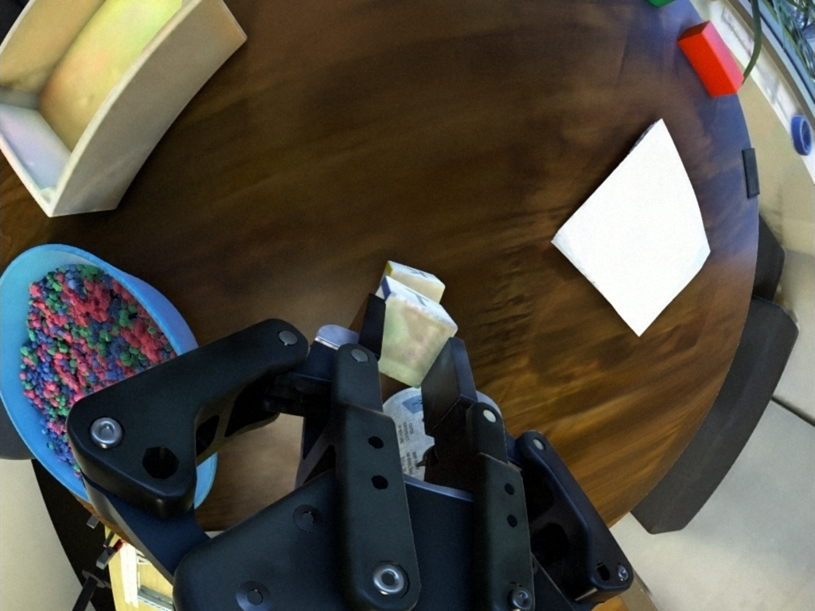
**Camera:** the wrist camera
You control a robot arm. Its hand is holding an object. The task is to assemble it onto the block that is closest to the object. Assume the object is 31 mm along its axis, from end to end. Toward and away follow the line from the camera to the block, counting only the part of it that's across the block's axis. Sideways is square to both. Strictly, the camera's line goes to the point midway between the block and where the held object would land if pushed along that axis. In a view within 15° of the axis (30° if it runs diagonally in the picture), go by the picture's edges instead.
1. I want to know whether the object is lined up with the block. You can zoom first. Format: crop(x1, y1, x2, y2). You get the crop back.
crop(290, 200, 480, 390)
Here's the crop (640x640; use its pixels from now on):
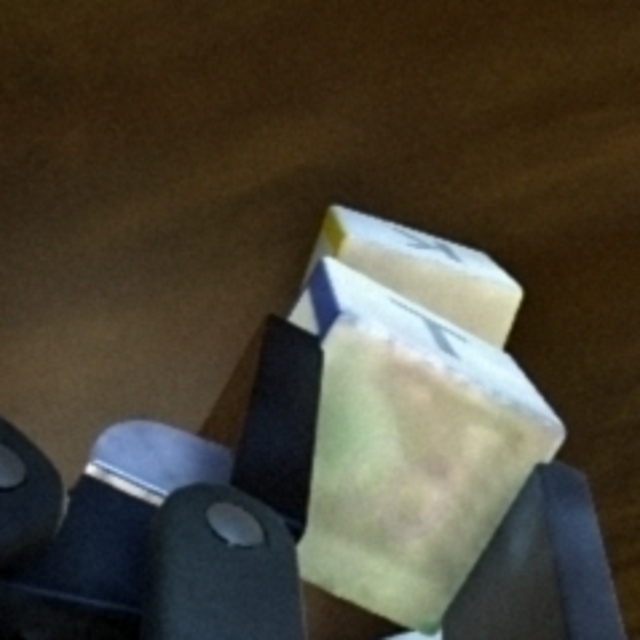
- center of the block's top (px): (405, 350)
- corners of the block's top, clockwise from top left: (344, 230), (527, 289), (462, 463), (283, 412)
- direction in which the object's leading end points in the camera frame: [-0.13, -0.27, 0.95]
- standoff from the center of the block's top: 22 mm
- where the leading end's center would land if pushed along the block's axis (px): (346, 355)
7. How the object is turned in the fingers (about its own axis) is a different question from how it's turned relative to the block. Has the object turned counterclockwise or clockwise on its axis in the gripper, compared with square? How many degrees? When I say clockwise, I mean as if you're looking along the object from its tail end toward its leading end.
1 deg clockwise
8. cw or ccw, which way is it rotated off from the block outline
cw
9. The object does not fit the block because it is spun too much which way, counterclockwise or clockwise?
clockwise
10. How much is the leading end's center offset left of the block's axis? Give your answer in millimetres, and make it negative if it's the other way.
8
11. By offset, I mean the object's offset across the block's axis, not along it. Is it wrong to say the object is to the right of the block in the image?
Yes
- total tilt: 1 deg
